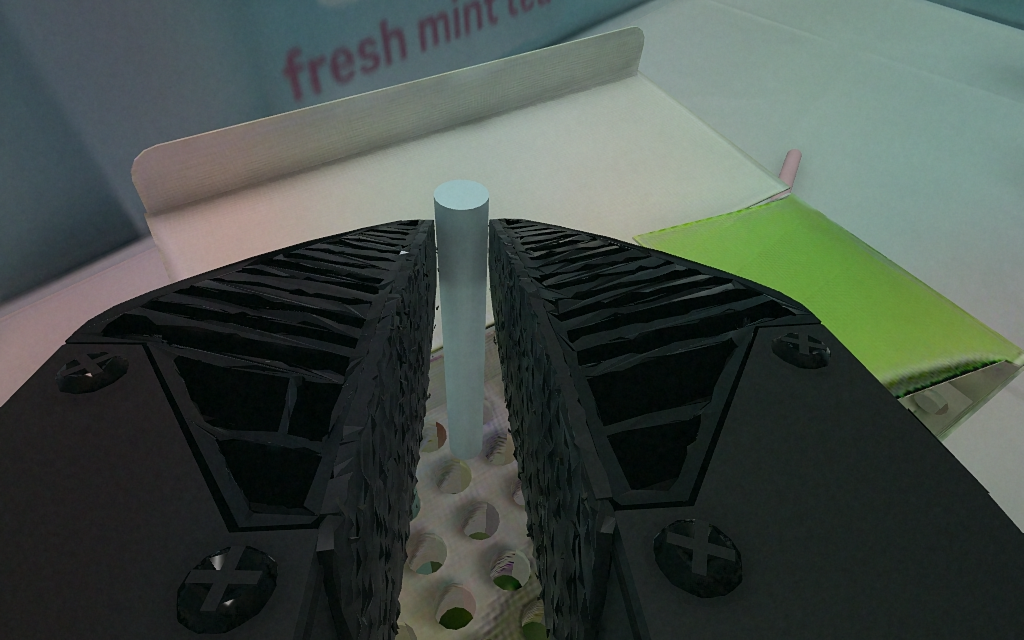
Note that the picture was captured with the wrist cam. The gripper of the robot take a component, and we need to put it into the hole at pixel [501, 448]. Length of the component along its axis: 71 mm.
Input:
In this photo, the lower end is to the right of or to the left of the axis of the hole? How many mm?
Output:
left, 9 mm
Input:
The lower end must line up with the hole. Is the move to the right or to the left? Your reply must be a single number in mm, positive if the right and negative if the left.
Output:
9
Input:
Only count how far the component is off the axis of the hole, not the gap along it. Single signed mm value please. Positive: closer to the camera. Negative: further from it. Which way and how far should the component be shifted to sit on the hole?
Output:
-1
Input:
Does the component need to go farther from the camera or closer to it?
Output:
Farther from the camera, by 1 mm.
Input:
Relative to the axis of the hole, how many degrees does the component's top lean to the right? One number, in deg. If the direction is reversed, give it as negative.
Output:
-1
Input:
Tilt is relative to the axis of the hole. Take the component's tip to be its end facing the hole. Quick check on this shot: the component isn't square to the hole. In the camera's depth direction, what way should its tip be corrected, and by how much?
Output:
Away from the camera, 5°
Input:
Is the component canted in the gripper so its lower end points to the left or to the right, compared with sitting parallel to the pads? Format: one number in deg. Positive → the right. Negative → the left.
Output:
0
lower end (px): (466, 446)
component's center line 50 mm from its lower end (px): (463, 293)
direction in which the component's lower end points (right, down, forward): [-0.05, 0.71, 0.70]
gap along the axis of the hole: 2 mm
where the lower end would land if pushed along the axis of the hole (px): (466, 451)
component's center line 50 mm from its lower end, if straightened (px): (464, 311)
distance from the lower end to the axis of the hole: 9 mm
